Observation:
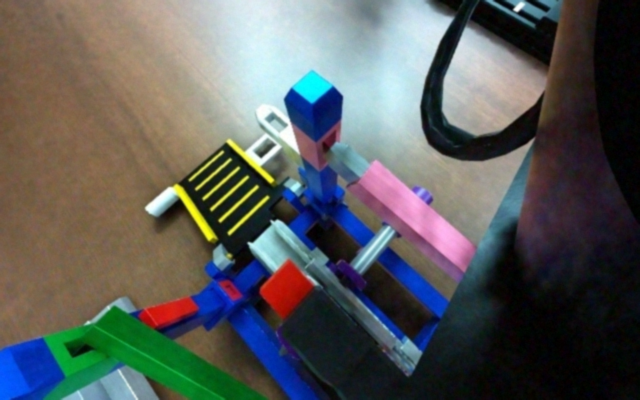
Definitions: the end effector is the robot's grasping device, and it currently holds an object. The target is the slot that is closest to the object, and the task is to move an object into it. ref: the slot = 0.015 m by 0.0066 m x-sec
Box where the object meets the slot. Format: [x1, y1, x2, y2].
[290, 110, 440, 260]
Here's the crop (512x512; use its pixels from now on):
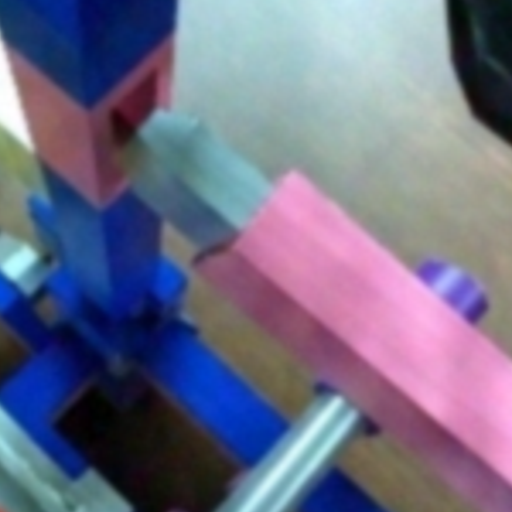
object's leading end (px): (134, 134)
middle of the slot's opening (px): (134, 130)
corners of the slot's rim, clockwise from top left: (109, 111), (157, 66), (153, 146), (114, 183)
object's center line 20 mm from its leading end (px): (284, 262)
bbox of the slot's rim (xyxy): [109, 66, 157, 183]
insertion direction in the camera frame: [-0.71, -0.67, 0.21]
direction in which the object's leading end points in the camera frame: [-0.77, -0.63, -0.09]
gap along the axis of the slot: 2.2 mm
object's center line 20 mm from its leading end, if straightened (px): (289, 265)
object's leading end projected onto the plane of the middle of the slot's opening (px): (119, 120)
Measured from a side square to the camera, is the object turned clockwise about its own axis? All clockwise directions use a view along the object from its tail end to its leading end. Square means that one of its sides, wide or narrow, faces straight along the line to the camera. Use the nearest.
yes
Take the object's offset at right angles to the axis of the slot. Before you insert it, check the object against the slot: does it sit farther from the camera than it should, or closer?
Closer
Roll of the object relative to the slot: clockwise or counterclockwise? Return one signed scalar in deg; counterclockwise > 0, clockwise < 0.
+0.9
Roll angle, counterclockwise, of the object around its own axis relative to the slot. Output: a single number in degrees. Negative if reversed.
+0.9
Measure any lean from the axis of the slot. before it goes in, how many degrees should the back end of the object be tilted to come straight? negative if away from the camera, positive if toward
+18.1°
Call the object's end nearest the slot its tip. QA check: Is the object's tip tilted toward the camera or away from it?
The tip is tilted 18.1° toward the camera.
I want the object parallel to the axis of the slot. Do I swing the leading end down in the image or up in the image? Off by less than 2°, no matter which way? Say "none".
none
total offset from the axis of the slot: 5.3 mm
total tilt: 18.1°
